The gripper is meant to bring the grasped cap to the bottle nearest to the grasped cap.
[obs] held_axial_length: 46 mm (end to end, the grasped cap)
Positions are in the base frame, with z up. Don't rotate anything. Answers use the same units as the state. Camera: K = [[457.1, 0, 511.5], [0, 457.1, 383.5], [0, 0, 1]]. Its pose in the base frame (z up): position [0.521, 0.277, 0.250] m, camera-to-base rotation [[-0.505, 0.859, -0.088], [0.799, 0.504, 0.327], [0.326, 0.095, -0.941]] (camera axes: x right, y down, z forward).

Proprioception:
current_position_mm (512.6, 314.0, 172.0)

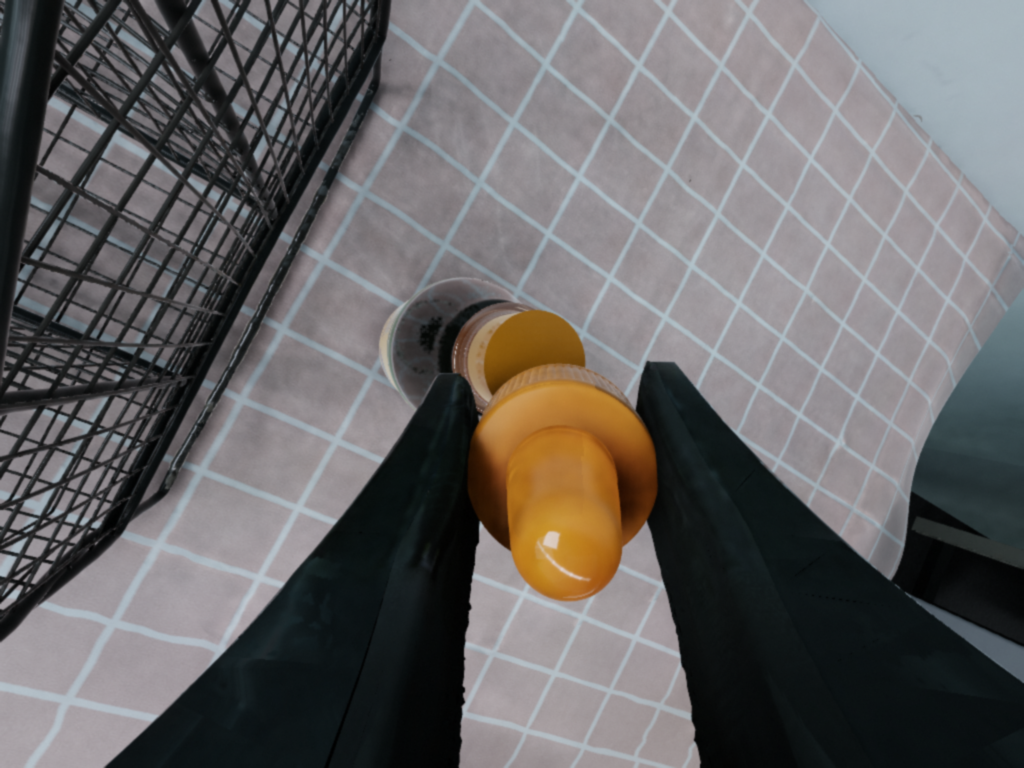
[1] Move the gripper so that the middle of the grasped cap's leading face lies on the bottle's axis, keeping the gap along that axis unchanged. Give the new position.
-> (499.0, 308.7, 172.0)

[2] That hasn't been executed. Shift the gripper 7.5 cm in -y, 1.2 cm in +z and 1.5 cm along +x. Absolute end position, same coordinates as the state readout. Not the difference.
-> (527.6, 239.0, 184.0)
